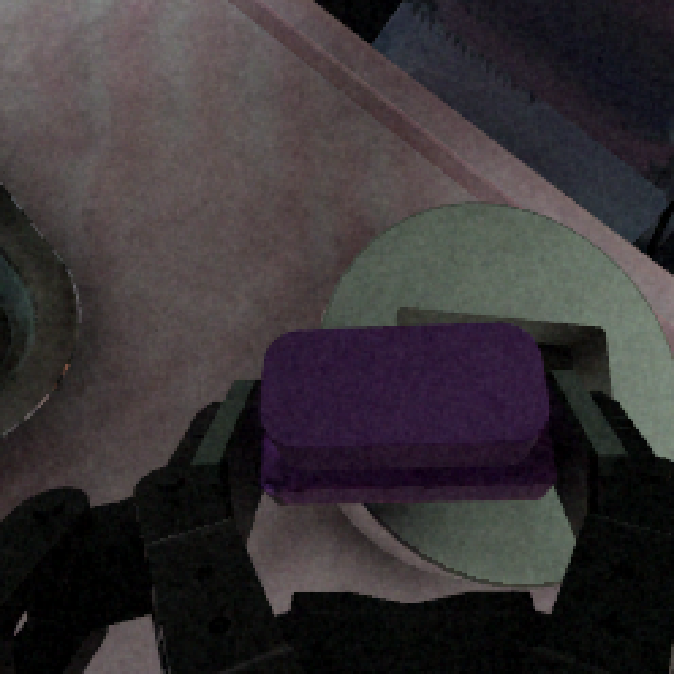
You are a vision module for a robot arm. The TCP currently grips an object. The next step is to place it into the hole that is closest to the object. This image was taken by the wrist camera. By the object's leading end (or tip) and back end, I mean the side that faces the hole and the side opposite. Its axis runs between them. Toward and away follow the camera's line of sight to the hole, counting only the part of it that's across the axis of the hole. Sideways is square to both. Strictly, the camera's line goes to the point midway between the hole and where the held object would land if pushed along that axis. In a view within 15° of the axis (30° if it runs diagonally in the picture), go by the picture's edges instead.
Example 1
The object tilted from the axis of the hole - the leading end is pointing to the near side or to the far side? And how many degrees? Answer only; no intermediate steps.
Far side, 8°

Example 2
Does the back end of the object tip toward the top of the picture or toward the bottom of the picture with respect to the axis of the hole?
Up

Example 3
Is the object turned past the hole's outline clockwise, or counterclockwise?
counterclockwise

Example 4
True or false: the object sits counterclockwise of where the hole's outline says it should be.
True.

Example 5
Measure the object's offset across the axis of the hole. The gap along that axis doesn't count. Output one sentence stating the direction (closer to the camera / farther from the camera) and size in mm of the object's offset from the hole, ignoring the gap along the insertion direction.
The object is 39 mm closer to the camera.

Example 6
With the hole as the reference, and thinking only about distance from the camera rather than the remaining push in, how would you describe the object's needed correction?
Further from the camera
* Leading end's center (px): (403, 433)
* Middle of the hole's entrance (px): (505, 372)
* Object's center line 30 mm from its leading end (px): (401, 395)
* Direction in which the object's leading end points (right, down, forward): [0.09, 0.53, 0.84]
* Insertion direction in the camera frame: [-0.15, 0.41, 0.90]
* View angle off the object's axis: 15°
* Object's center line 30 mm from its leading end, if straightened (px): (437, 415)
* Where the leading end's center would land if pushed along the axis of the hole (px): (390, 441)
